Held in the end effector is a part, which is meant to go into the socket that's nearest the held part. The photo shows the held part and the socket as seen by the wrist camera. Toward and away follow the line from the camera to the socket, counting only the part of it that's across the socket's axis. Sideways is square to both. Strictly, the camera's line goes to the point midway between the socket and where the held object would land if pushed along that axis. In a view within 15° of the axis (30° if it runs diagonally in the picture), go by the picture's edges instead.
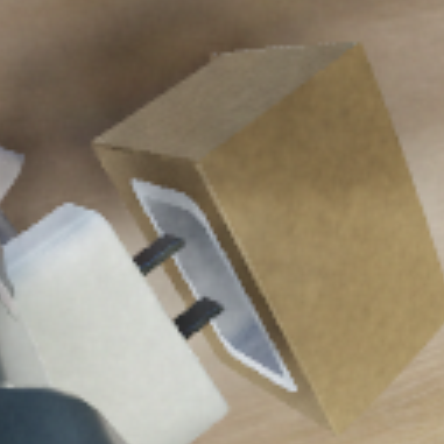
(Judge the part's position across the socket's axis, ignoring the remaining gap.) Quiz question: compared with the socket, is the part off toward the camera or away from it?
Toward it

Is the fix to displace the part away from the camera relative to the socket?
Yes

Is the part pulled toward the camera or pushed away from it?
pulled

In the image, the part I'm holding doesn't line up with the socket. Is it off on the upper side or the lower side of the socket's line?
upper

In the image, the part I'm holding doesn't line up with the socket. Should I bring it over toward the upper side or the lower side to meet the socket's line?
lower

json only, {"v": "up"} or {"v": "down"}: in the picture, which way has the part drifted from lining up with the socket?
{"v": "up"}
